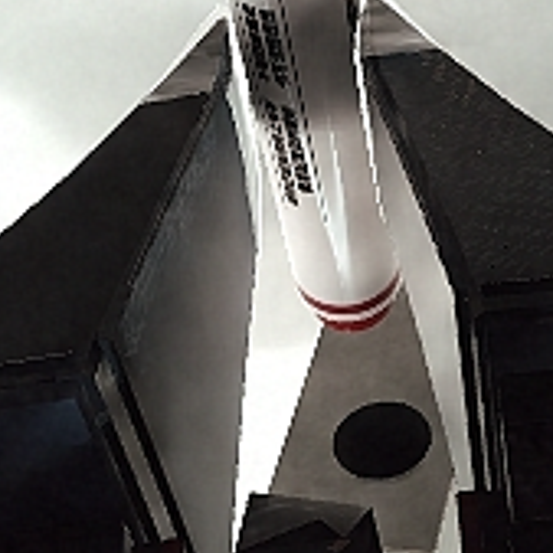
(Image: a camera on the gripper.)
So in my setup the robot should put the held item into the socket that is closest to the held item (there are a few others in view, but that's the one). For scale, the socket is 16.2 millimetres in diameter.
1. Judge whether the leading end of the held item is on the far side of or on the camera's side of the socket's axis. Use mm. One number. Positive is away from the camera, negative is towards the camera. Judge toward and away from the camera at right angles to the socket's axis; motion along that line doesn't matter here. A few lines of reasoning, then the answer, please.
Leading end at (352, 299), socket at (381, 439)
Gap along the axis ≈ 34.6 mm
Pushed straight in, it lands at (385, 451)
Its miss has a component of 12.4 px towards the camera
Scale that way ≈ 4.74 px/mm
Offset = 12.4 / 4.74 = 2.6 mm
So: -2.6

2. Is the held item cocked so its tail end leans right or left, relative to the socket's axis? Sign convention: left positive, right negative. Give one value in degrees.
-1

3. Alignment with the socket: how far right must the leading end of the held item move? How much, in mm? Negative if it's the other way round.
-0.2

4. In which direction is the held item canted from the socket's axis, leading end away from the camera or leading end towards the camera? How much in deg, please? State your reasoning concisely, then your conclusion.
Leading end at (352, 299)
50 mm back along its center line: (309, 78)
If it were straight, that would be at (292, 22)
The difference has a component of 50.6 px towards the camera
At about 4.56 px/mm, that's 50.6 / 4.56 = 11.1 mm
Its tail end leans asin(11.1 / 50) = 13° that way, so its leading end points away from the camera
So: away, 13°

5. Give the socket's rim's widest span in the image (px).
99 px

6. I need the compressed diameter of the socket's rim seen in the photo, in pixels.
76 px

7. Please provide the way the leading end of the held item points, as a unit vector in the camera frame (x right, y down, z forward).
[0.11, 0.61, 0.79]

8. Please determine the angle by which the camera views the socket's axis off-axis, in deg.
41°
